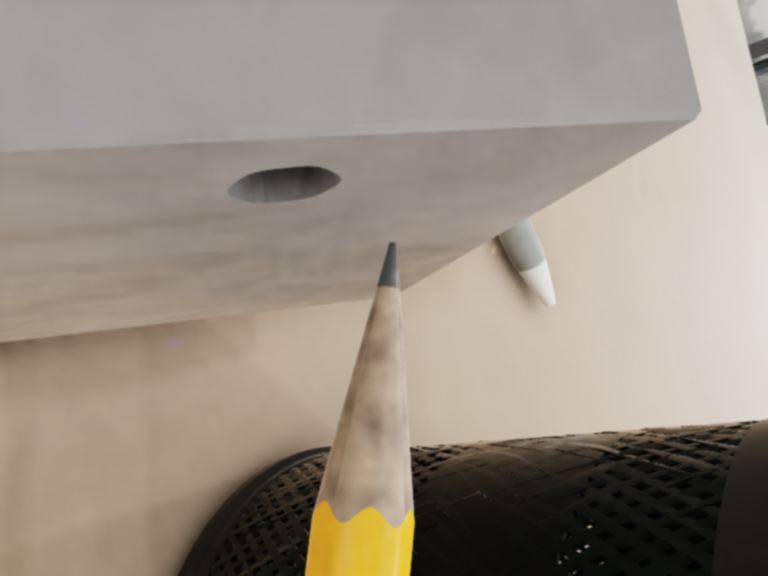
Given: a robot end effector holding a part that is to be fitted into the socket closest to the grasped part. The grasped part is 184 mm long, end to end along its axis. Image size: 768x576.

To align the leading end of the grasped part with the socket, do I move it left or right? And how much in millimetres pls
Left, 7.2 mm

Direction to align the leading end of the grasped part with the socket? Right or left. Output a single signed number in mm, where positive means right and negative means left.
-7.2

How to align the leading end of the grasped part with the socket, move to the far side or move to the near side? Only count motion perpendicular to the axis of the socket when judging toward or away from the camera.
Near side

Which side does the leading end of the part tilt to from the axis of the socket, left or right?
Right

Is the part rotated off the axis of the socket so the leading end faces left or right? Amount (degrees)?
Right, 15 deg

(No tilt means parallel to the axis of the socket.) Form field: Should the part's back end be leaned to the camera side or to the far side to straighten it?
The back end should be leaned 5° to the far side.
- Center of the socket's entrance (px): (284,185)
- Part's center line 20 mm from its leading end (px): (364,511)
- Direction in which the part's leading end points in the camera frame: [0.10, -0.97, 0.23]
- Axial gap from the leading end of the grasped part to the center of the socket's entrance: 3.6 mm
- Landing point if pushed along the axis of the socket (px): (386,197)
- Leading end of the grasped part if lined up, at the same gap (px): (291,237)
